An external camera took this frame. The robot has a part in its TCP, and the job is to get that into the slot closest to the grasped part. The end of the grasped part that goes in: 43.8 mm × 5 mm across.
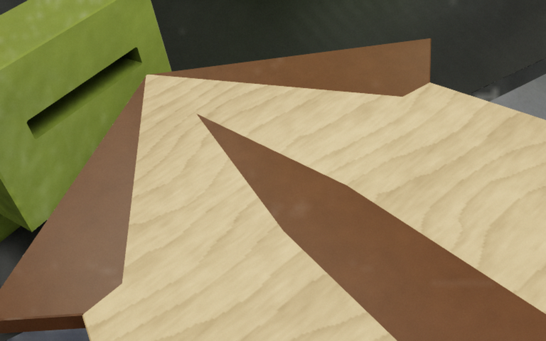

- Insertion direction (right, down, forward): [-0.81, -0.29, 0.52]
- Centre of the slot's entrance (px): (88, 90)
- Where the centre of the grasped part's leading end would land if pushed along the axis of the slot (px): (83, 61)
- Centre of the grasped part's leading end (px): (148, 81)
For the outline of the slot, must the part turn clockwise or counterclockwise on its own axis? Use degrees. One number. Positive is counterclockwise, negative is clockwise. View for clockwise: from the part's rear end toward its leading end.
-1
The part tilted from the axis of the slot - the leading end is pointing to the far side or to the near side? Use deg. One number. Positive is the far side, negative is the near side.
8
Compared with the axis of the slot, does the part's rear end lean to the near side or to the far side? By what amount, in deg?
Near side, 8 deg
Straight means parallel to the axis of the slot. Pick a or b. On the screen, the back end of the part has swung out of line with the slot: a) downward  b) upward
a
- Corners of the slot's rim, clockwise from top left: (26, 121), (136, 46), (142, 63), (35, 139)
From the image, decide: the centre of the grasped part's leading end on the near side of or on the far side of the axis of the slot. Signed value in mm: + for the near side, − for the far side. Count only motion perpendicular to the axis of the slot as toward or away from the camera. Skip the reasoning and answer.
5.1
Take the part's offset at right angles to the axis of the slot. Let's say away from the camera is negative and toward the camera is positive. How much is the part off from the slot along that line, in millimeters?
+5.1 mm
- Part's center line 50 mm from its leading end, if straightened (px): (295, 126)
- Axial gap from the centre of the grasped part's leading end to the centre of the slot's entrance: 28.5 mm
